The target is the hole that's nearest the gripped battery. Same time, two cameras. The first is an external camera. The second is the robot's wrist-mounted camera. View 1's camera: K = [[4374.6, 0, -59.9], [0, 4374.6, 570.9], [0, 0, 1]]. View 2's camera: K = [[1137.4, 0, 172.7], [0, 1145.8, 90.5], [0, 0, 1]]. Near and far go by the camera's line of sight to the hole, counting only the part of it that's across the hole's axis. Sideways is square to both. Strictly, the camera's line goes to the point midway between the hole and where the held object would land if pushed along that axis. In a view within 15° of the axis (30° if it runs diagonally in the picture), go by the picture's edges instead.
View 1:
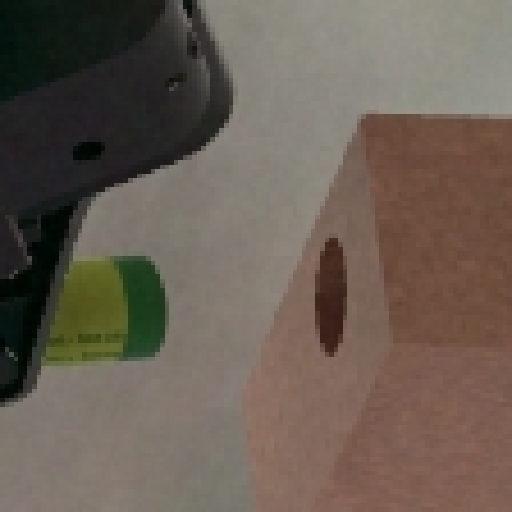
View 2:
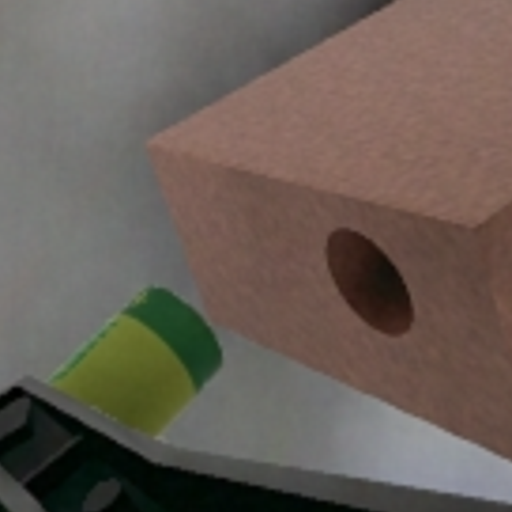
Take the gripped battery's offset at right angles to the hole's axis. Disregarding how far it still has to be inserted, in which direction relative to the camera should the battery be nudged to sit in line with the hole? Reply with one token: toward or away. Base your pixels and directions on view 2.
toward

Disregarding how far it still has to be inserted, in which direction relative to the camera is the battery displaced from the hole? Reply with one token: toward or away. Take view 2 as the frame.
away

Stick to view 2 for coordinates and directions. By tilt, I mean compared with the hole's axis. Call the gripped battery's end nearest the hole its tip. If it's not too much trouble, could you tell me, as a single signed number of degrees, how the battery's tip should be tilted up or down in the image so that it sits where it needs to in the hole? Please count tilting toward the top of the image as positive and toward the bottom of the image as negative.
-11°

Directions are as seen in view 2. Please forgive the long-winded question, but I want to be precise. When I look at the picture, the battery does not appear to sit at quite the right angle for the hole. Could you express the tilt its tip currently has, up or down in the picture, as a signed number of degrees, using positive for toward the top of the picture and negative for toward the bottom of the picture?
+11°

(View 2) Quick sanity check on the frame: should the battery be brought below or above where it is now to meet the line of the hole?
Below

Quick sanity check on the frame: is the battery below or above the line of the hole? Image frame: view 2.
Above

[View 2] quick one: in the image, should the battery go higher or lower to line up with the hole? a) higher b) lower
b
